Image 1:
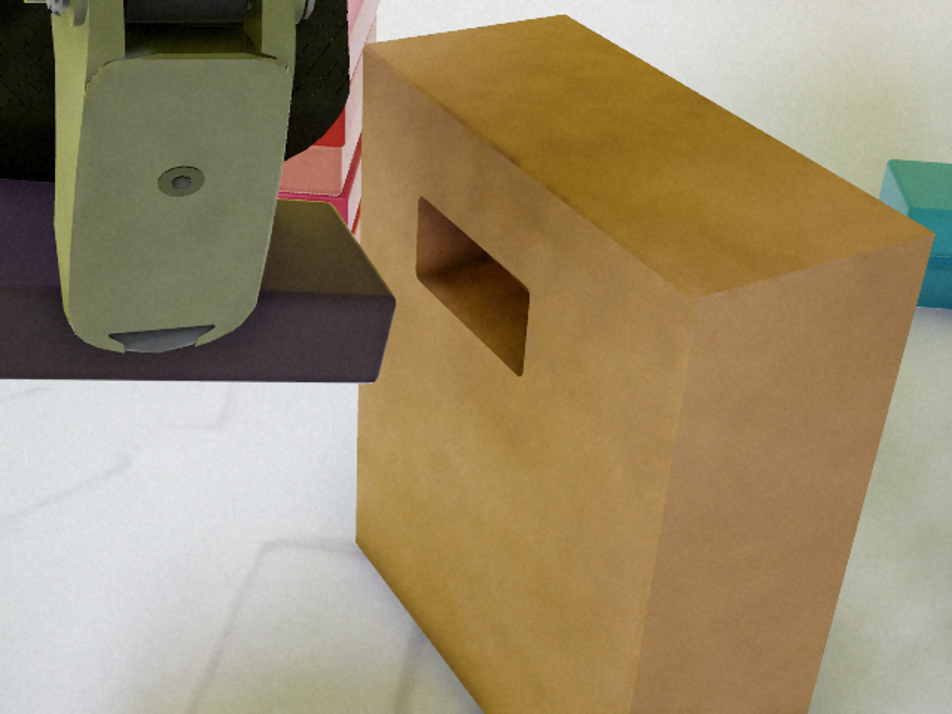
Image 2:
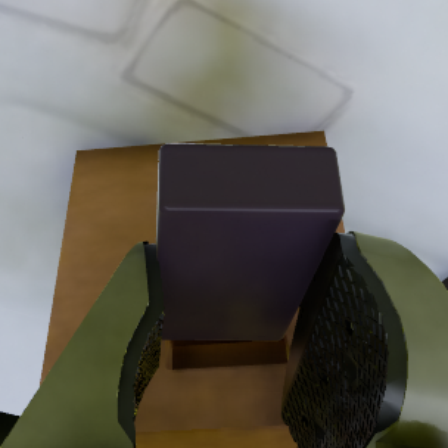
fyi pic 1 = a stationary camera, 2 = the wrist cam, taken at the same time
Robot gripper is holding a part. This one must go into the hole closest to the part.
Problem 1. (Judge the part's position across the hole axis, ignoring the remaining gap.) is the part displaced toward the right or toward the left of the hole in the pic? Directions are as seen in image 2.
toward the left
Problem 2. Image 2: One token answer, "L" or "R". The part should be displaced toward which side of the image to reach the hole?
R
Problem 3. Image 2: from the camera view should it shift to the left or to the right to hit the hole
to the right
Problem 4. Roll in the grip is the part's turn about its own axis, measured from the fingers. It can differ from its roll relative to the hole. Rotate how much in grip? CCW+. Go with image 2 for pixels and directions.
-2.0°
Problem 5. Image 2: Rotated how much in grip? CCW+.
+2.0°
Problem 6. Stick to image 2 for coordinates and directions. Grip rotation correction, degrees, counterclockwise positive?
-2.0°
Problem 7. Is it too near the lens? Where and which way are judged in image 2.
Yes
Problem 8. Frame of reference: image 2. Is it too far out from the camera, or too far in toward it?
Too far in toward the camera, 4 mm.
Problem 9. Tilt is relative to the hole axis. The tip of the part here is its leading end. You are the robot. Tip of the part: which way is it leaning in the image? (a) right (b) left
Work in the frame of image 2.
b
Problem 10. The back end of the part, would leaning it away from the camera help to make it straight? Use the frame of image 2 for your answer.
Yes
